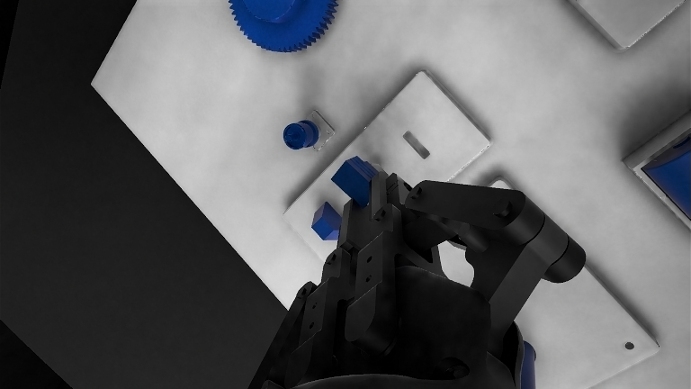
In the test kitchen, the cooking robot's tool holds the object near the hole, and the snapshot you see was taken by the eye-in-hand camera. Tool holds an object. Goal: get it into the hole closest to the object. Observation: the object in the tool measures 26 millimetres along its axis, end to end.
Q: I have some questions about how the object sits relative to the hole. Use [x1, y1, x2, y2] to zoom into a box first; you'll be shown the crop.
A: [320, 110, 420, 210]
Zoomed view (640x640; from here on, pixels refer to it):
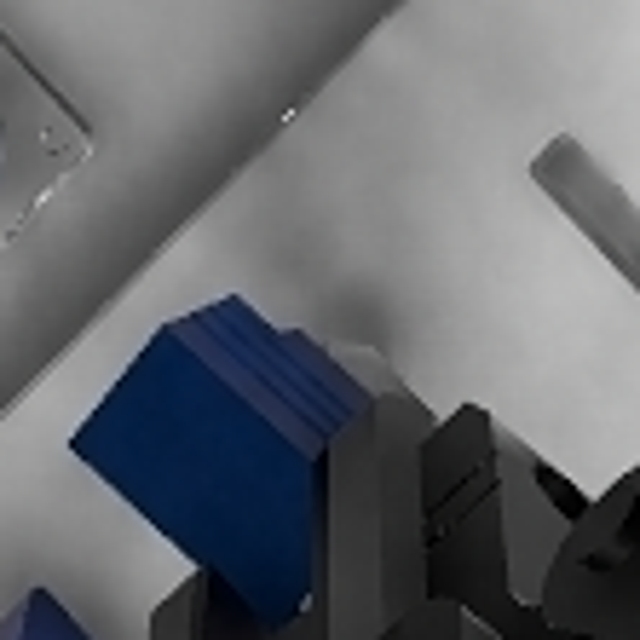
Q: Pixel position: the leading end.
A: [325, 416]
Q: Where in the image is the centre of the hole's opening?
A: [375, 435]
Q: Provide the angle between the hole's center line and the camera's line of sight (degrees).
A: 21°
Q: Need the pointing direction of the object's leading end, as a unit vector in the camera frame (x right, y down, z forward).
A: [0.36, -0.22, 0.91]
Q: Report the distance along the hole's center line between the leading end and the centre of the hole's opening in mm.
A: 8.3 mm
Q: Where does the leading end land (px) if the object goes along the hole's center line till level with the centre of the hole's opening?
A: [355, 396]
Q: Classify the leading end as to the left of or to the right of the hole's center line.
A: Left
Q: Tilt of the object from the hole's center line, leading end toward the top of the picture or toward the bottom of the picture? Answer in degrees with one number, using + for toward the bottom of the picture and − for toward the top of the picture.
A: 1
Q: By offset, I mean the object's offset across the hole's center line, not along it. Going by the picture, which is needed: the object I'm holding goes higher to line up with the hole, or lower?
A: lower
